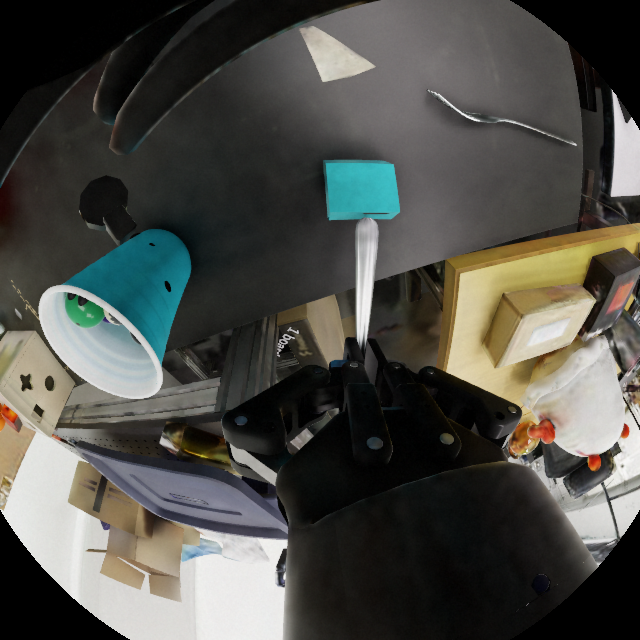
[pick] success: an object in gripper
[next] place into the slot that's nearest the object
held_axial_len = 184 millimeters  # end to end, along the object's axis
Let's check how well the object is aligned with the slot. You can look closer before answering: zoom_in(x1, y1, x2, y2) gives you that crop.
zoom_in(310, 190, 410, 290)
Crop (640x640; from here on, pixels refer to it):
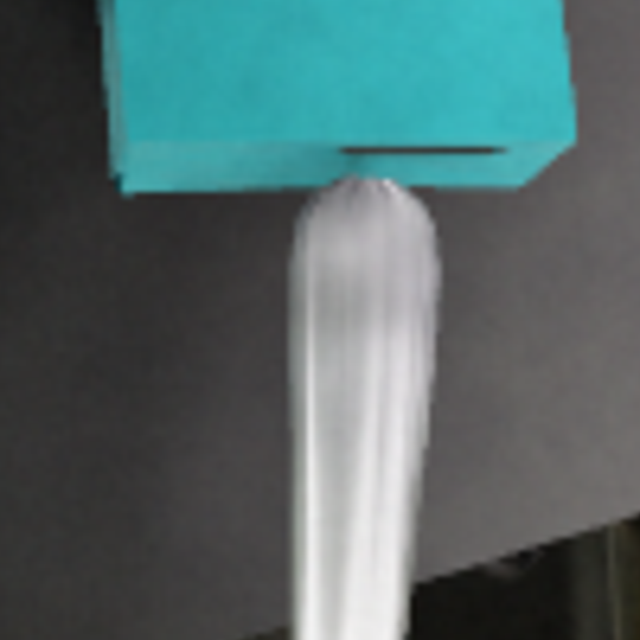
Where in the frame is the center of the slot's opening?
[424, 151]
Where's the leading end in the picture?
[367, 178]
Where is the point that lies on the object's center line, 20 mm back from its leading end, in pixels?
[363, 372]
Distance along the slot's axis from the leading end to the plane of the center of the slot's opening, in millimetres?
2.5 mm
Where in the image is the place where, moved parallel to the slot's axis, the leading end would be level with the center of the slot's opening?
[365, 154]
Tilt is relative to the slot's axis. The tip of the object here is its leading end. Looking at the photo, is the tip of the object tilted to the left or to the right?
To the right.
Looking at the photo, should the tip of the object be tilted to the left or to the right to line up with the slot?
To the left.
